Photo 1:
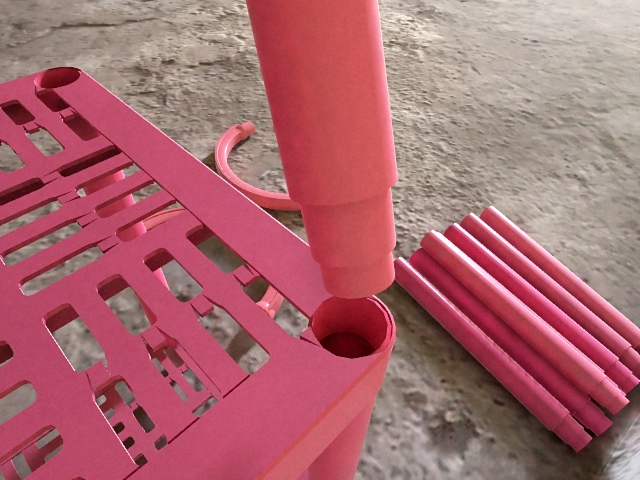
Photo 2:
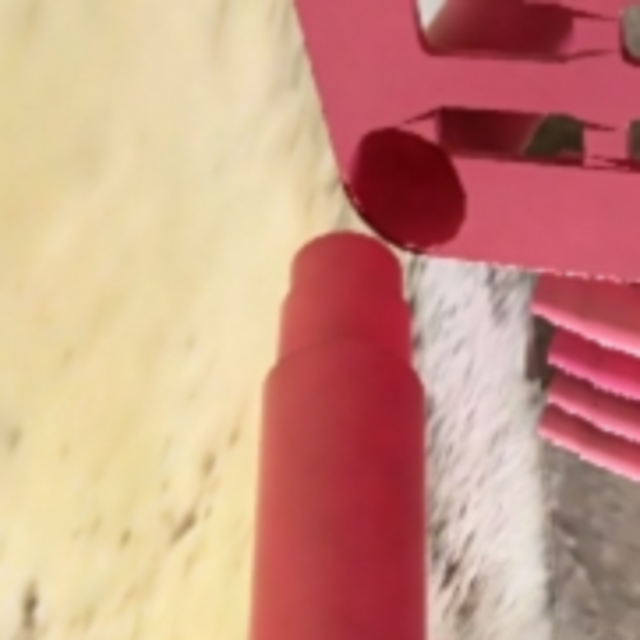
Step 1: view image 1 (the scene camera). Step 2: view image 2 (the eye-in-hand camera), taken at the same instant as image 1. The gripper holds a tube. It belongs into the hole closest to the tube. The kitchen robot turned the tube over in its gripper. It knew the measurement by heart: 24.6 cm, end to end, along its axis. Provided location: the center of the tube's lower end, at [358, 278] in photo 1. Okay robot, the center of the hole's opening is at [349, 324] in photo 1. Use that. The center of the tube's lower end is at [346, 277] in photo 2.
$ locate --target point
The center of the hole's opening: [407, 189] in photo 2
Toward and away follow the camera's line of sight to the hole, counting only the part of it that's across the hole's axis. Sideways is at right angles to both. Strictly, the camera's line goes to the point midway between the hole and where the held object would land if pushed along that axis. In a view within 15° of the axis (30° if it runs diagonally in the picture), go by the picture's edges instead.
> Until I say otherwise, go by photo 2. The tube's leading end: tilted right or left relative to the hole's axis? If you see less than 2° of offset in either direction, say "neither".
left
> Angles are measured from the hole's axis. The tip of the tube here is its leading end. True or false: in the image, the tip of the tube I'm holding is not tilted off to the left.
False
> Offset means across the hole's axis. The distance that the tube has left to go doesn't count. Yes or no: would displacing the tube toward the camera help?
Yes
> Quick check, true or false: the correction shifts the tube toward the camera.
True
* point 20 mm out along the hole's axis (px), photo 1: [355, 281]
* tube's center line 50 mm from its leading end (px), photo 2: [340, 541]
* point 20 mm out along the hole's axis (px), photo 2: [352, 269]
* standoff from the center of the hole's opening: 21.2 mm
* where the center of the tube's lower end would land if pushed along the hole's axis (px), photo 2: [405, 191]
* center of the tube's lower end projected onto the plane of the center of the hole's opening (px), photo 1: [352, 324]
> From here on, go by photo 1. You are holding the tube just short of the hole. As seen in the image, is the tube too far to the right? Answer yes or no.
Yes
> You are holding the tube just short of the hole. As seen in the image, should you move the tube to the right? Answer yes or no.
No
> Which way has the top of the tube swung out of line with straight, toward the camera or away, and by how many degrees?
Away from the camera, 21°
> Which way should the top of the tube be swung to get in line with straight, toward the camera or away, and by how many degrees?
Toward the camera, 21°
